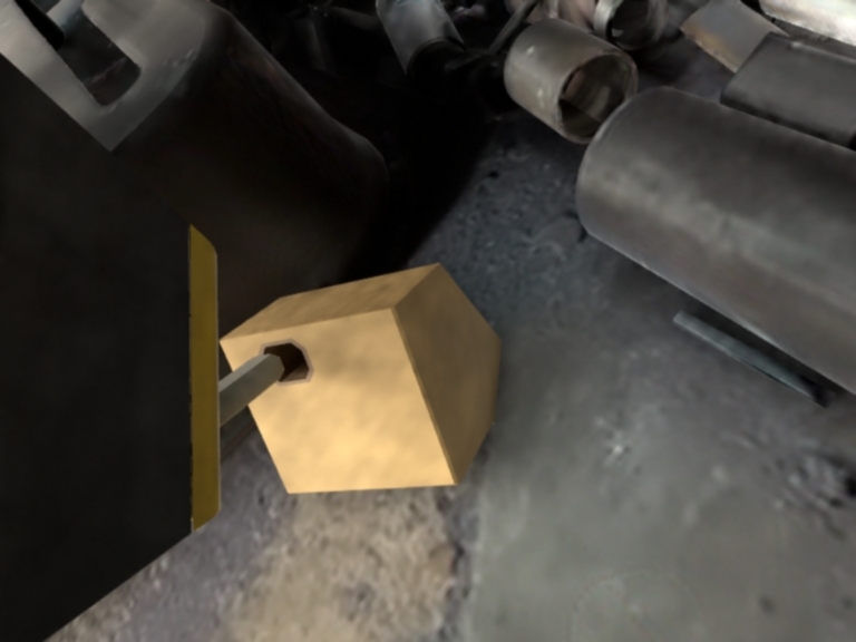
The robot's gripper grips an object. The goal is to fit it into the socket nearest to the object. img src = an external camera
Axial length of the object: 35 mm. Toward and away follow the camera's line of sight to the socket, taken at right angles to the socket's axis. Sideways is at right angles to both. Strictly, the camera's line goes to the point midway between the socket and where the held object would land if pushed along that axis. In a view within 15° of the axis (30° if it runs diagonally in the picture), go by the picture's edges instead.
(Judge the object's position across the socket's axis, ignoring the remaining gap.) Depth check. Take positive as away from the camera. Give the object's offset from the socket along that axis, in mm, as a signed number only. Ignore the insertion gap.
-1.2
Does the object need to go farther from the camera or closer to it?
Farther from the camera, by 1.2 mm.
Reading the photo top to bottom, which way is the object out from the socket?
Toward the top
